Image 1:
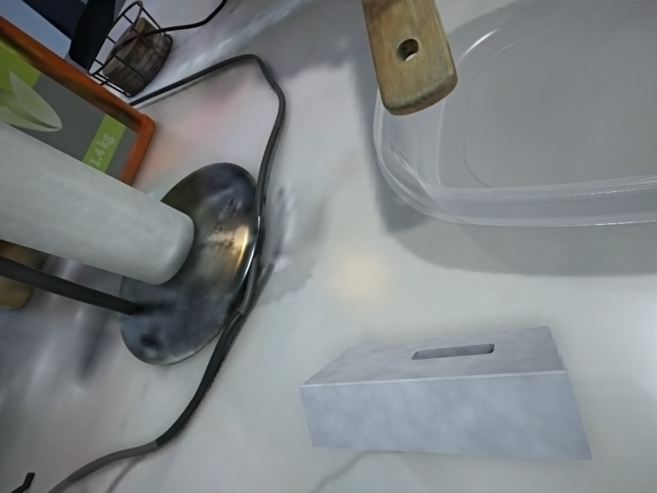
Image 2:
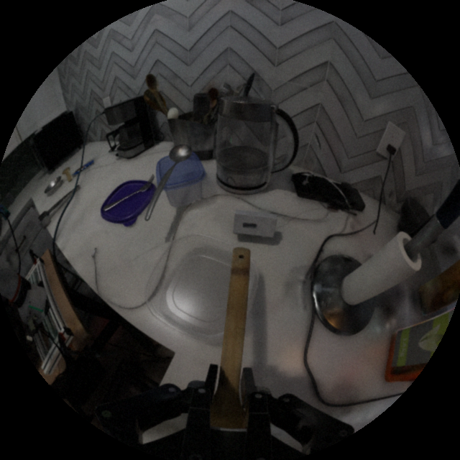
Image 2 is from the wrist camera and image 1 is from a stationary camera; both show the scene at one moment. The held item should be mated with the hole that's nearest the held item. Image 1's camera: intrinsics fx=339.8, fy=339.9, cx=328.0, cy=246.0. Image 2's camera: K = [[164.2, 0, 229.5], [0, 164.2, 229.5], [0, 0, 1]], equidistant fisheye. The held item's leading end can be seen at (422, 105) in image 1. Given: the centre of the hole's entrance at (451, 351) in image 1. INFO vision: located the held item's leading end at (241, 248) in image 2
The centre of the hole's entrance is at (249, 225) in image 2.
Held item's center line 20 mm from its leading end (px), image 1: (410, 55)
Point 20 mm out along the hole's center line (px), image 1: (436, 294)
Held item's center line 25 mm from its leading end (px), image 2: (240, 262)
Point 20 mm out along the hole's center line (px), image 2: (249, 230)
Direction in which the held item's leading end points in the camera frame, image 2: [0.11, -0.64, 0.76]
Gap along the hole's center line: 82.1 mm
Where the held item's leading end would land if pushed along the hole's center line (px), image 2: (243, 224)
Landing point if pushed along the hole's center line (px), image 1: (489, 350)
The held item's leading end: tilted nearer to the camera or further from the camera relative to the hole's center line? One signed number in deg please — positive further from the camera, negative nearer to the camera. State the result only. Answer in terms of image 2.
-12.2
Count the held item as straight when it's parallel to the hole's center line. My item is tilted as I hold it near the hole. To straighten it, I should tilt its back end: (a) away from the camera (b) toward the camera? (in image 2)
b
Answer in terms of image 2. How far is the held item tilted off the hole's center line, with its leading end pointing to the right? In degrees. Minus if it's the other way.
0.5
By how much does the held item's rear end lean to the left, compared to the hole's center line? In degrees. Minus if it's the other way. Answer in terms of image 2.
0.5
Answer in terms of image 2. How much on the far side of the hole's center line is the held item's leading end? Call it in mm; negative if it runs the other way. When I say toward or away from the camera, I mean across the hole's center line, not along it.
-2.7
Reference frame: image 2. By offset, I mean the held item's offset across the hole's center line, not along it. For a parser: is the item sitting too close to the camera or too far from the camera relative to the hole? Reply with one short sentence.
It is too close to the camera.
